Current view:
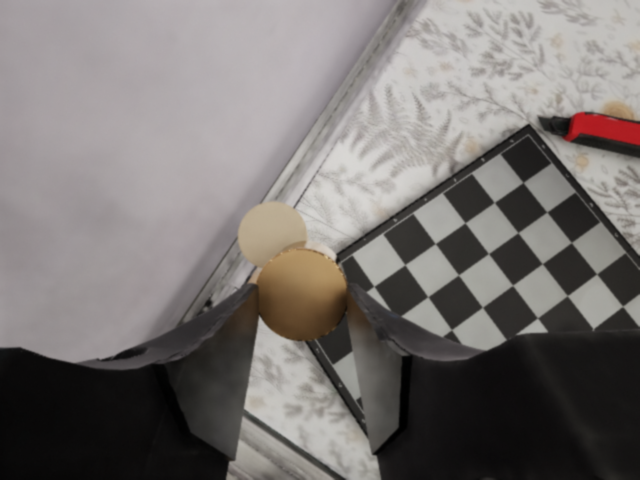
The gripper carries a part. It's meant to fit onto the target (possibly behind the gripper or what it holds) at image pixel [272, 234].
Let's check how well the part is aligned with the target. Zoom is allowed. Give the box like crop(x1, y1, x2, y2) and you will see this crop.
crop(150, 180, 410, 440)
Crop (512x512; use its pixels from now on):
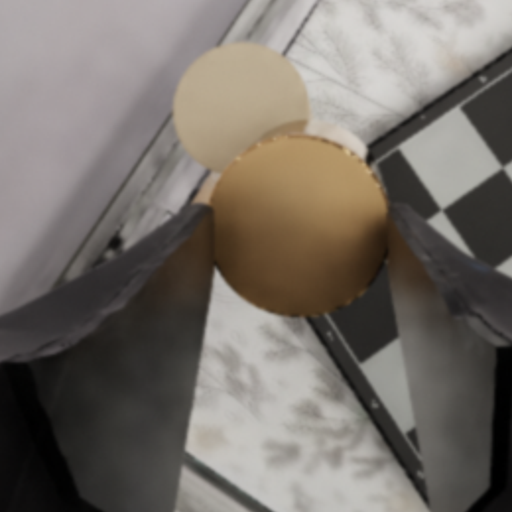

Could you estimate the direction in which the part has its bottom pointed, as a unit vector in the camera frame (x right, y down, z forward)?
[0.02, -0.09, 1.00]

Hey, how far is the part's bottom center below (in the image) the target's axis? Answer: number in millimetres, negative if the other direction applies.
27

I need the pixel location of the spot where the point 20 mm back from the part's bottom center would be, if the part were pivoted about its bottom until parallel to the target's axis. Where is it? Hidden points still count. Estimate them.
[305, 191]

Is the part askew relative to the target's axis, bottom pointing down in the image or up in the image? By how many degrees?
Up, 14°

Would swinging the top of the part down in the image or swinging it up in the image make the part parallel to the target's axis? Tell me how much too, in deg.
Up, 14°

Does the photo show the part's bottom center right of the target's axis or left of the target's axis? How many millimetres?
Right, 22 mm

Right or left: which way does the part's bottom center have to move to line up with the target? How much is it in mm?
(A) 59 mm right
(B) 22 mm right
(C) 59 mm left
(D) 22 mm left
D

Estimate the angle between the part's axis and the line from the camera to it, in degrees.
13°

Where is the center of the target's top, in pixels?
[240, 107]

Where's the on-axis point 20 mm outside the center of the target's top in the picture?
[229, 96]

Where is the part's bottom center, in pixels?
[308, 193]

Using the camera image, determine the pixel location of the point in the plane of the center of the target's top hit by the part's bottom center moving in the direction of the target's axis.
[310, 195]

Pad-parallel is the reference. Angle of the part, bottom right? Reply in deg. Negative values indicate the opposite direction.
3

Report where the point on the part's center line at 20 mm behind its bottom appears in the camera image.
[303, 210]
